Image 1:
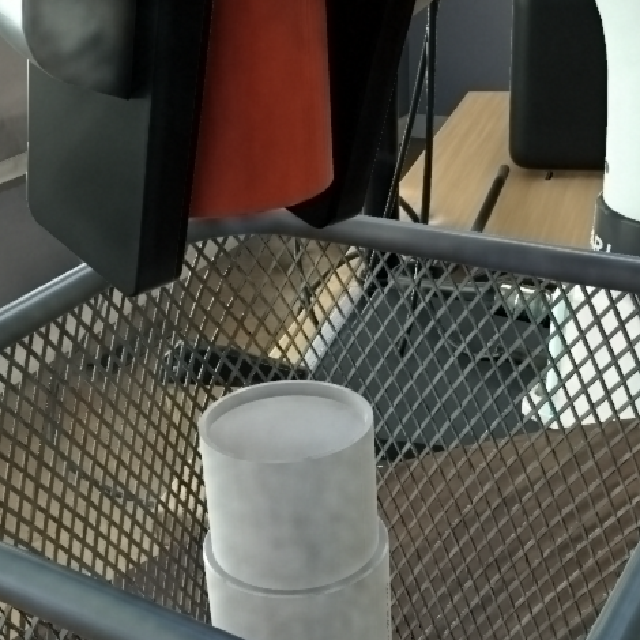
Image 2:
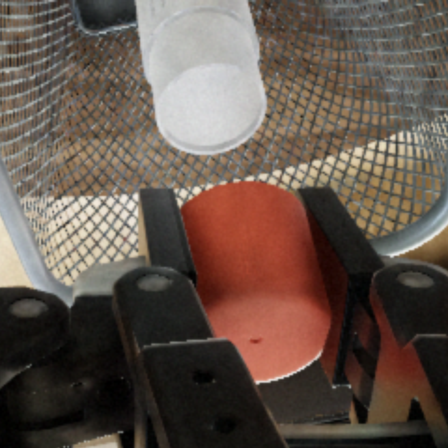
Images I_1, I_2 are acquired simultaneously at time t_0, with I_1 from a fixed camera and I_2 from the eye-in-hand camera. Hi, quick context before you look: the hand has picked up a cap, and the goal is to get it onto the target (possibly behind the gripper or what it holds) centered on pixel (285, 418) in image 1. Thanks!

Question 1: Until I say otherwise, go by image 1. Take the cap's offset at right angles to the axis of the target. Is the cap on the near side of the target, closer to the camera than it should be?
No
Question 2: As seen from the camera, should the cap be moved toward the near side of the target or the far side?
near
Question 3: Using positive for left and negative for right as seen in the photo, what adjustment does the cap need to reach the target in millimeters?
-5 mm
